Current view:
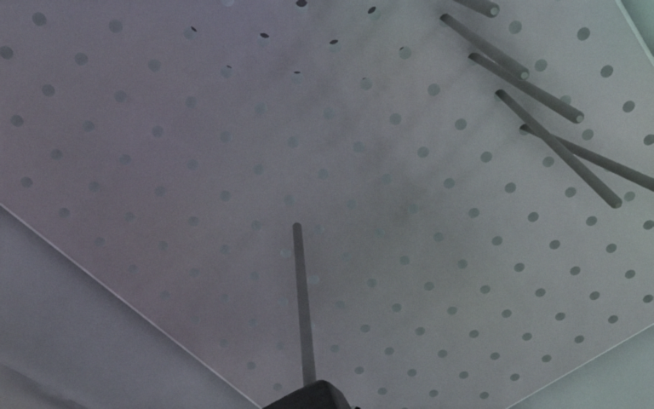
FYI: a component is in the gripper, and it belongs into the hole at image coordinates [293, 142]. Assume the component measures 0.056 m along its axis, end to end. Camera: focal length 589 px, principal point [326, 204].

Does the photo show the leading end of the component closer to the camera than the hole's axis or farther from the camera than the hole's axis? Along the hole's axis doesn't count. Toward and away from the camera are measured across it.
farther

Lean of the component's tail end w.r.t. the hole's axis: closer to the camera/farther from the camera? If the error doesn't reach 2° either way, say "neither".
neither

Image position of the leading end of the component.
[296, 225]

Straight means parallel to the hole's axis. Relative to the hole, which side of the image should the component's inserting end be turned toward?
Right

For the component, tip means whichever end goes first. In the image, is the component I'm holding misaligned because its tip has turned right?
No

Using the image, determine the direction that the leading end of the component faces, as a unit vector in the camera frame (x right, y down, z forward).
[-0.09, -0.45, 0.89]

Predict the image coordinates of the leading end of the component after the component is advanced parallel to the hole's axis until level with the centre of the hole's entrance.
[296, 179]

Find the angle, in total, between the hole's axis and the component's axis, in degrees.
2.2°
